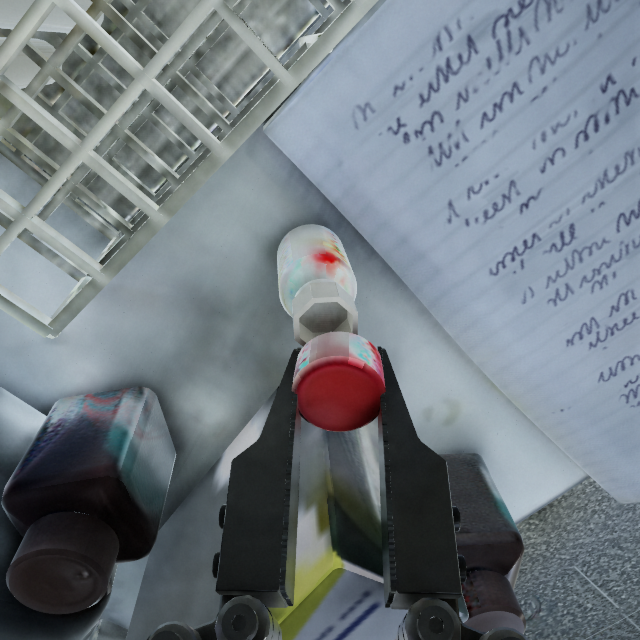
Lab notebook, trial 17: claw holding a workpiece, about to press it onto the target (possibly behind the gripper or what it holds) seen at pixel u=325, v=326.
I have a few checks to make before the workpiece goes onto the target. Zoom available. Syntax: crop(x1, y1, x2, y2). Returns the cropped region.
crop(280, 280, 500, 500)
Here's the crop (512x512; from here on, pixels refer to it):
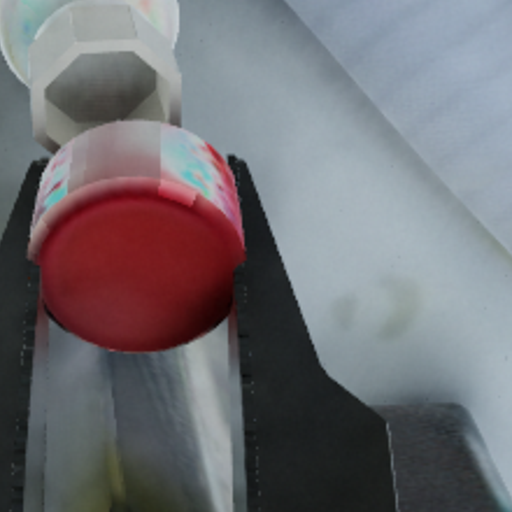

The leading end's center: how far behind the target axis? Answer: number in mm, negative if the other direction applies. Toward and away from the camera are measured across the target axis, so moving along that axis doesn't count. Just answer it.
10

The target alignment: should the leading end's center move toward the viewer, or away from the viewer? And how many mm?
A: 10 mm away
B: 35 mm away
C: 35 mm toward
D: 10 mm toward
D

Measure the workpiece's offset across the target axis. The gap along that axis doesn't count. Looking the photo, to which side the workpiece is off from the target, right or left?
Right

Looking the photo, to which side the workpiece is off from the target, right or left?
Right

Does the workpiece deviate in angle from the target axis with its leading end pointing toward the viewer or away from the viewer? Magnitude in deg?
toward, 1 degree

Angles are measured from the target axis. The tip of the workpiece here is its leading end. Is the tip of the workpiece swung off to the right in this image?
Yes.

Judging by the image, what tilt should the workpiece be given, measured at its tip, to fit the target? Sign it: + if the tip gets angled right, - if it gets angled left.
-8°
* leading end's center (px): [138, 204]
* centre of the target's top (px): [106, 107]
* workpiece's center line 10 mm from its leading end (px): [136, 258]
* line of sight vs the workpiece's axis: 34 degrees
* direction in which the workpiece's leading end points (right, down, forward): [0.05, -0.49, 0.87]
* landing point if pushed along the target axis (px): [133, 183]
